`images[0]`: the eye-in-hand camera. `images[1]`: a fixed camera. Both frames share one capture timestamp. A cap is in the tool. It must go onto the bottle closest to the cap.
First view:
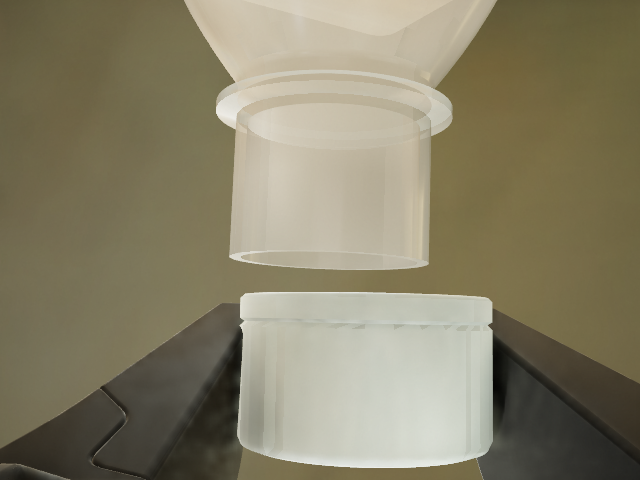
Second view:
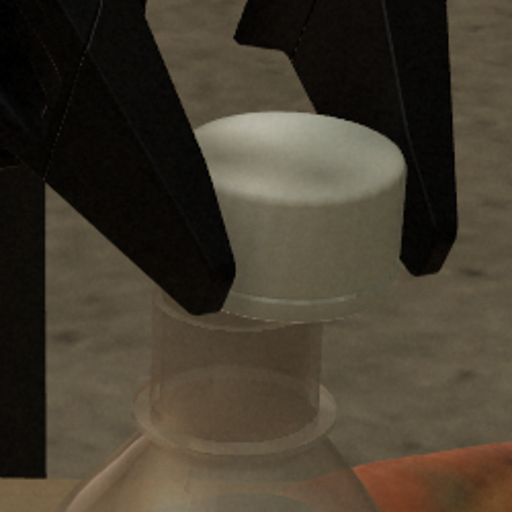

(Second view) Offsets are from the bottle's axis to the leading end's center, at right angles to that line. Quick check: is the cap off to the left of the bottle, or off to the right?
It's off to the right.
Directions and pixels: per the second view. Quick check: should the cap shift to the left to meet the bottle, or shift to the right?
It should shift to the left.
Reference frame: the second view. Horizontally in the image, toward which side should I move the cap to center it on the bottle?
The left.
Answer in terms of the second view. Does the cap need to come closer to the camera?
No.
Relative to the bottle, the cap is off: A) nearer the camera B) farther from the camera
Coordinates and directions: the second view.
A
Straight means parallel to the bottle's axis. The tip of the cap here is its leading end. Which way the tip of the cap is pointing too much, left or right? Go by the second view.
It points too much to the left.
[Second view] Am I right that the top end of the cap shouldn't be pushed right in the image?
Yes
